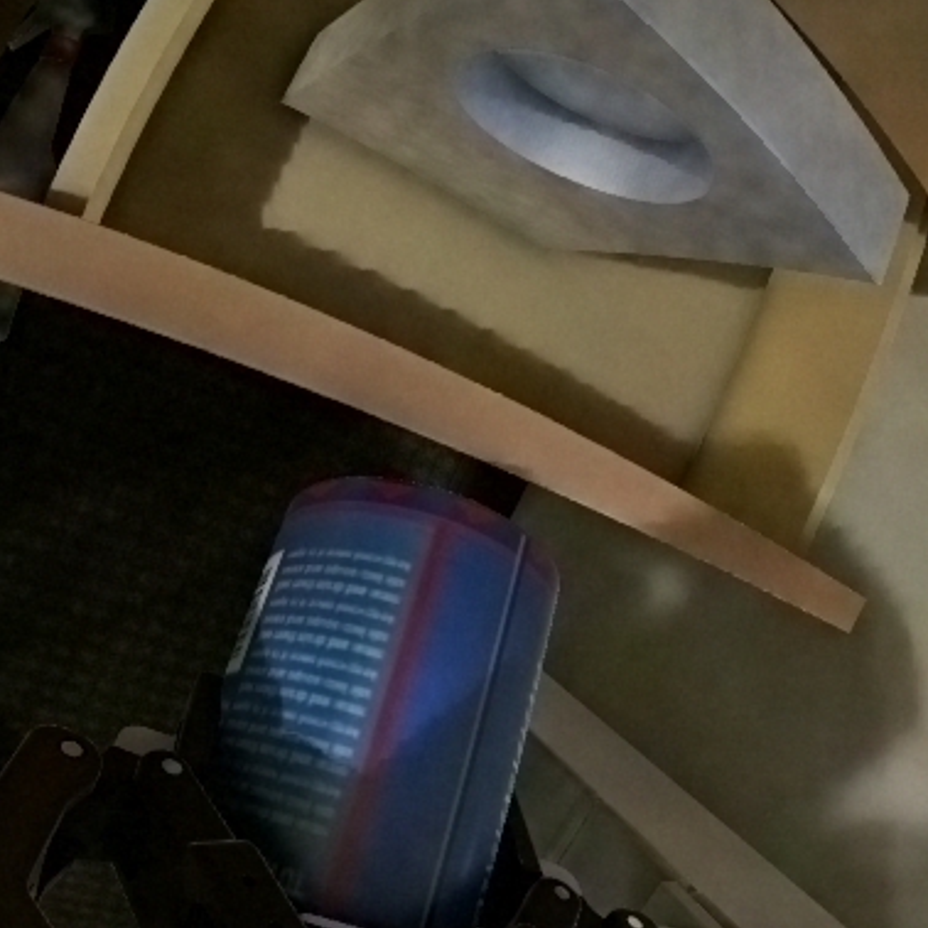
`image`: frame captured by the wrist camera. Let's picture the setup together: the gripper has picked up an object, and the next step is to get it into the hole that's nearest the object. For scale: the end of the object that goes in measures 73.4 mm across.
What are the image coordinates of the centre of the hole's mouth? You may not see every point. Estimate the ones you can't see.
(581, 132)
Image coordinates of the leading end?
(422, 554)
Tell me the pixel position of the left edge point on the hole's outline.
(452, 82)
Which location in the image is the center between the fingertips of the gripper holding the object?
(346, 742)
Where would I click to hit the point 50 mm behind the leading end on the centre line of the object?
(366, 736)
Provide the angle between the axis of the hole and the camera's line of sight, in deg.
65 degrees
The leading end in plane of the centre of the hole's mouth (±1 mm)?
No
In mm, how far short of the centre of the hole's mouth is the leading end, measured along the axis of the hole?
122.0 mm
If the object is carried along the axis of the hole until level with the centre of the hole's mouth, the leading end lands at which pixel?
(603, 143)
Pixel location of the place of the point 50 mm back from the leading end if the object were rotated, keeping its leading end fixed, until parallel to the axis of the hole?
(352, 717)
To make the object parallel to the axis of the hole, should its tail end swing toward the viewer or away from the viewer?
Away
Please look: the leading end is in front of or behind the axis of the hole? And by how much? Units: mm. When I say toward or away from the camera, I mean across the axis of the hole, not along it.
Behind, 0.6 mm
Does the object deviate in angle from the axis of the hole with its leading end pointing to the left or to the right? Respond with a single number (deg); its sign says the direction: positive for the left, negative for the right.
+5
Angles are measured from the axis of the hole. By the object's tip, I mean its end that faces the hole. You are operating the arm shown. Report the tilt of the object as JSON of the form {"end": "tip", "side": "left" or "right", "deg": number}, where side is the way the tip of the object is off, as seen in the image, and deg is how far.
{"end": "tip", "side": "left", "deg": 5}
